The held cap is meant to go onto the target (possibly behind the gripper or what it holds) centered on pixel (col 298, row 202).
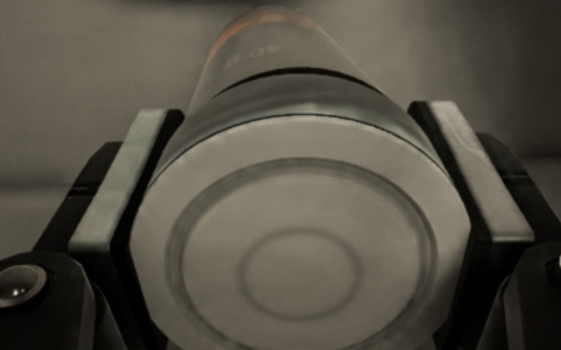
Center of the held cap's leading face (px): (297, 217)
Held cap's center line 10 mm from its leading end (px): (299, 263)
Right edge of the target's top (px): (429, 178)
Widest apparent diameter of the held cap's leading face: 292 px
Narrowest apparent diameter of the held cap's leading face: 243 px
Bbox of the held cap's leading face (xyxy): [152, 73, 443, 318]
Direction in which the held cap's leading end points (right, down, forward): [0.00, -0.59, 0.80]
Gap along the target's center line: 6.7 mm
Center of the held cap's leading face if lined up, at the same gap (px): (302, 224)
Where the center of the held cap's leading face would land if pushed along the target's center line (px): (293, 197)
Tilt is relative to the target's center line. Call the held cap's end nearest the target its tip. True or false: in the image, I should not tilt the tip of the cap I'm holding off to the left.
False
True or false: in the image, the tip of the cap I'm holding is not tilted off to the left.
True
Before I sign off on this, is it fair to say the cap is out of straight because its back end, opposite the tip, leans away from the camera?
Yes
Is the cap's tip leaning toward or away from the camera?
It's leaning toward the camera.
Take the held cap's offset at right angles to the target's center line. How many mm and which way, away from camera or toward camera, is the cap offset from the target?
1.1 mm toward the camera.
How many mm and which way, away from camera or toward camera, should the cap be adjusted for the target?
1.1 mm away from the camera.
